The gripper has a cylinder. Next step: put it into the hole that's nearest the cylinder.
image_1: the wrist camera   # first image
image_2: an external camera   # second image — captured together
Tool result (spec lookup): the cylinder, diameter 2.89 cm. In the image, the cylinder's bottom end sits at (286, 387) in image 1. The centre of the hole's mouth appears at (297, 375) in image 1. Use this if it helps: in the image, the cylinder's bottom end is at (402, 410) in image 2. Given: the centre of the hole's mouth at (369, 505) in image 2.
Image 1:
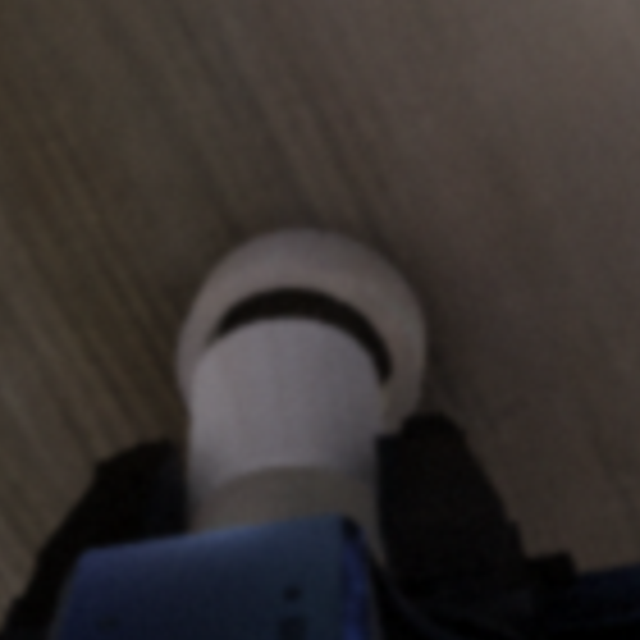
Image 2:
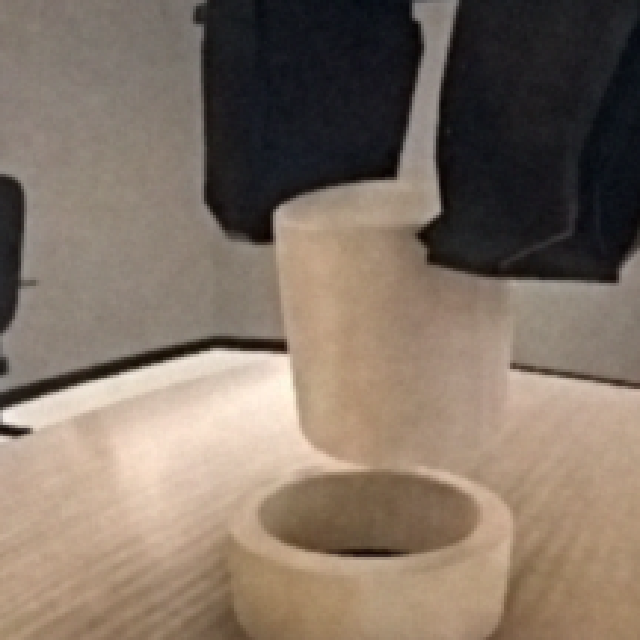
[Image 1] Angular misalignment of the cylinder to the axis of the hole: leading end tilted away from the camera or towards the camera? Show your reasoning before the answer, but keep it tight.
Leading end at (286, 387)
20 mm back along its center line: (288, 481)
If it were straight, that would be at (263, 454)
The difference has a component of 21.9 px away from the camera
At about 5.83 px/mm, that's 21.9 / 5.83 = 3.8 mm
Its tail end leans asin(3.8 / 20) = 11° that way, so its leading end points towards the camera
Final answer: Towards

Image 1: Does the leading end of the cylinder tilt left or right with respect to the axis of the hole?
Left

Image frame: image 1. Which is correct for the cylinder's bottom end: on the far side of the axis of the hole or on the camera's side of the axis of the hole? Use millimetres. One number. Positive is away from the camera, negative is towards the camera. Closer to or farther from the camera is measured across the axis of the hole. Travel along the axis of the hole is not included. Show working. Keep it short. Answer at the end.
Image 1: leading end at (286, 387), hole at (297, 375)
Image 2: leading end at (402, 410), hole at (369, 505)
Let g be the gap along the axis, d the offset away from image 1's camera, and s the offset to the right in image 1
s ≈ -1.1 mm
In image 1 it looks 2.3 mm out along the axis: 0.5 g + 0.87 d = 2.3
In image 2 it looks 13.5 mm out along the axis: 0.93 g - 0.13 d - 0.35 s = 13.5
Solving: g = 13.4 mm, d = -5.1 mm
Final answer: -5.1
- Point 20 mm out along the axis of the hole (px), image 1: (277, 437)
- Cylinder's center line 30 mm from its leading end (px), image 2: (394, 199)
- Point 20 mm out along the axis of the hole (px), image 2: (373, 366)
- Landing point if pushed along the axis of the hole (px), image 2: (399, 498)
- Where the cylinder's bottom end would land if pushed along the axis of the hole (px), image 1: (299, 348)
